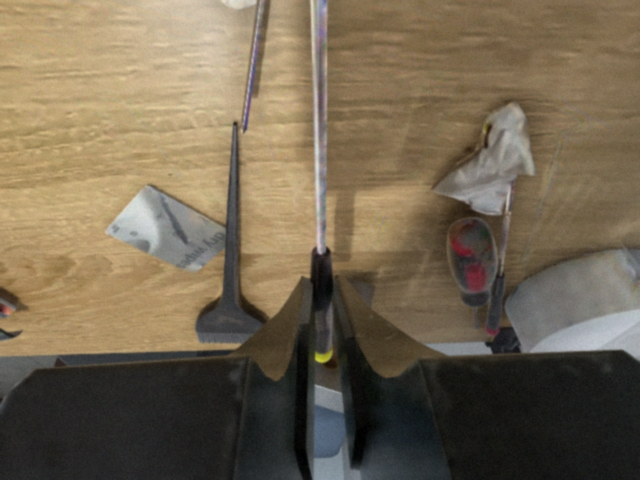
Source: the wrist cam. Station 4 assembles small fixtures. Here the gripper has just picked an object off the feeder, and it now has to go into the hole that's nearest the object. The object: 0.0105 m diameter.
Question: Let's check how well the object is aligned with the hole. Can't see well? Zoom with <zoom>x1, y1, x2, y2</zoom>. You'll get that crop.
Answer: <zoom>270, 300, 370, 400</zoom>
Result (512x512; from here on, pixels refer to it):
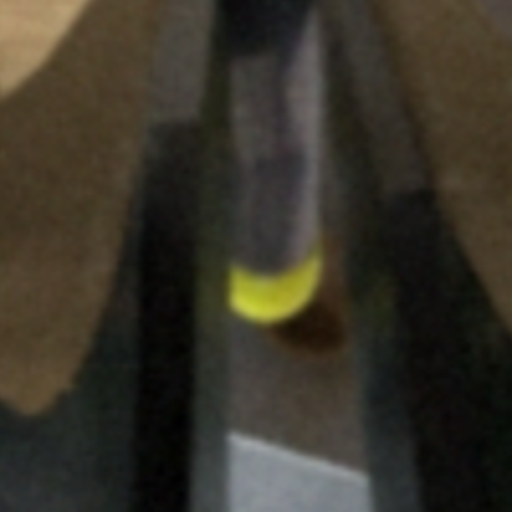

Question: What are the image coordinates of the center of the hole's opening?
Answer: (313, 296)

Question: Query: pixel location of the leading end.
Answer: (267, 276)

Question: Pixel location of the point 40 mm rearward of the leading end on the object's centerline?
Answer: (265, 87)

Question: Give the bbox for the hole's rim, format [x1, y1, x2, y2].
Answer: [258, 243, 367, 351]

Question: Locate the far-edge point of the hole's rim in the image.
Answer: (329, 246)

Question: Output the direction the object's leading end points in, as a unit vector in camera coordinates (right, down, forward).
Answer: [0.01, 0.64, 0.77]

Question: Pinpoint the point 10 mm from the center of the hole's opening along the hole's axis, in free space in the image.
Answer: (327, 257)

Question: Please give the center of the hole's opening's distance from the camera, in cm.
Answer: 20.7 cm

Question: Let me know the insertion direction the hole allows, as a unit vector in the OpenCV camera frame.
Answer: [-0.12, 0.63, 0.76]

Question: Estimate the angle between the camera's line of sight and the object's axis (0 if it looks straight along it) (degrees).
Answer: 22.3 degrees

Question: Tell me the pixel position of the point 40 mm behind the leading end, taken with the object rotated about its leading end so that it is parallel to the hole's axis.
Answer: (327, 88)

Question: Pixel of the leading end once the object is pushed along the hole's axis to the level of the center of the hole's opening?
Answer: (257, 308)

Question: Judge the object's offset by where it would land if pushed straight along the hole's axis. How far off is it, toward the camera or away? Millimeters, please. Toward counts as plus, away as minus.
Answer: +3 mm

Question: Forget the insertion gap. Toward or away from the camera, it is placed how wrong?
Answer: Too much toward the camera

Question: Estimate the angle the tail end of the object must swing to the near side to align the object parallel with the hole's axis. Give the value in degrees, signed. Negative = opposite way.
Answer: -2.6

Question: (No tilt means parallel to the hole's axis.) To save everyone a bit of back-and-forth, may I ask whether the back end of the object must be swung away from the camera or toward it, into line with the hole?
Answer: Away

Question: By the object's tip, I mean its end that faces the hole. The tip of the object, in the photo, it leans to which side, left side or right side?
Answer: right

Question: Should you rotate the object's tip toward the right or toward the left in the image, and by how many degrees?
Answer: Toward the left, 7.0°

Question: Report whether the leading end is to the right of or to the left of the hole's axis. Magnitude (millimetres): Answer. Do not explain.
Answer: Left, 5 mm
